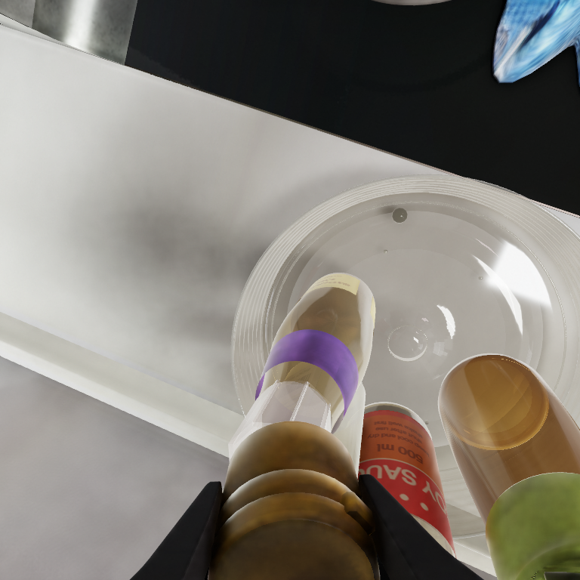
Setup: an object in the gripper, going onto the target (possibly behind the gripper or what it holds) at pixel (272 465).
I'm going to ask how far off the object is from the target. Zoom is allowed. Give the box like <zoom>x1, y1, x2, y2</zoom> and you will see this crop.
<zoom>180, 340, 420, 580</zoom>
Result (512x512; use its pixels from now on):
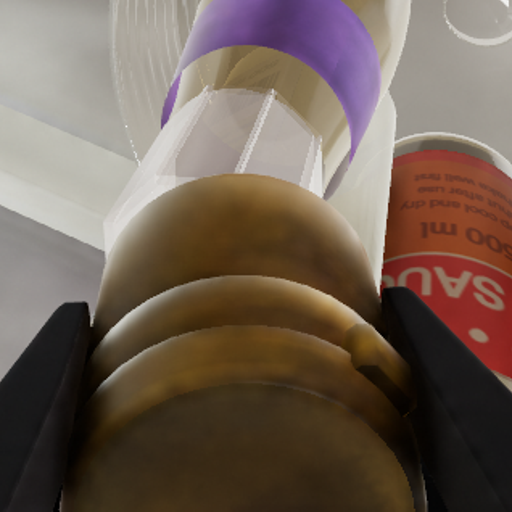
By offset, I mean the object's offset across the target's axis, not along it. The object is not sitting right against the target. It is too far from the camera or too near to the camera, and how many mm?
Too near to the camera, by 4.7 mm.
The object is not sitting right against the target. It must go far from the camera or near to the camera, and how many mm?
Far from the camera, by 4.7 mm.
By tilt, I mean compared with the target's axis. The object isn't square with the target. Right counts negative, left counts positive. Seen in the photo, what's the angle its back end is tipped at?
-13°
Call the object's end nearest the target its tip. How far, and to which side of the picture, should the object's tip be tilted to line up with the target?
13° to the right
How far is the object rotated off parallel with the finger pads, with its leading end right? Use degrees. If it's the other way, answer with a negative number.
1
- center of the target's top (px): (198, 267)
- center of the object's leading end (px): (237, 292)
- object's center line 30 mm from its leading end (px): (243, 501)
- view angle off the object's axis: 36°
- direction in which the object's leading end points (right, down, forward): [-0.02, -0.22, 0.98]
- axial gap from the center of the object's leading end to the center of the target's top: 7.4 mm
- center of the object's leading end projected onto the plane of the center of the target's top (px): (249, 257)
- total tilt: 13°
